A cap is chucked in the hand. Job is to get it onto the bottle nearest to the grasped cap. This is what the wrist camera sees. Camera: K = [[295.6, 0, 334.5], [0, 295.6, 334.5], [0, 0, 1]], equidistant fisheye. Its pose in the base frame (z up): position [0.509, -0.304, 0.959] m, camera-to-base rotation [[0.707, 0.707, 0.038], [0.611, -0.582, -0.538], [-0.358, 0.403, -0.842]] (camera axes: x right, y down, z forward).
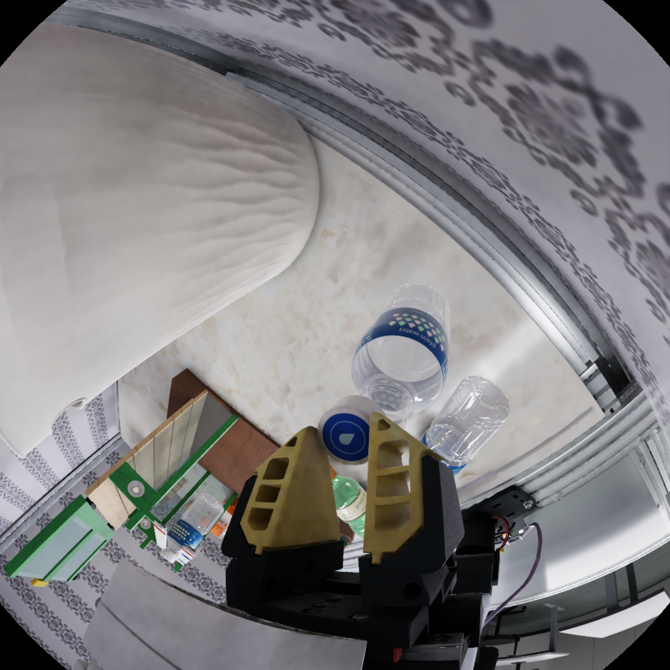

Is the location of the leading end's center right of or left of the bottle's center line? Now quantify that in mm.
Left, 9.9 mm
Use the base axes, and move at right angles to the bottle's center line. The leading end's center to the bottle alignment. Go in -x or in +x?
+x
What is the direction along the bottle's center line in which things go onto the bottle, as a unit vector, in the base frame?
[0.00, 0.00, -1.00]
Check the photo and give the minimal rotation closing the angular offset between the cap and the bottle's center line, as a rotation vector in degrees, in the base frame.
[12, 12, 0]
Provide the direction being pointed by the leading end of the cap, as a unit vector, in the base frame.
[0.20, -0.20, -0.96]
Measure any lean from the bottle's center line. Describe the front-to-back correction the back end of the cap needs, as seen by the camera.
Leaning away from the camera
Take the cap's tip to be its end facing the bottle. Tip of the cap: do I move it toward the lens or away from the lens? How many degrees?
Toward the lens, 16°
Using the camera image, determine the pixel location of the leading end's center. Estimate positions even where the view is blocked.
(357, 424)
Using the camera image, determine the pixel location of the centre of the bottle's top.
(380, 420)
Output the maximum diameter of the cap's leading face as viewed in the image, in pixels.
62 px
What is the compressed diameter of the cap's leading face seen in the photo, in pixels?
54 px
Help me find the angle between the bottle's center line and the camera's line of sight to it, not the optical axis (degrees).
43°
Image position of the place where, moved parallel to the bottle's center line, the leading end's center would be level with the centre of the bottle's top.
(362, 414)
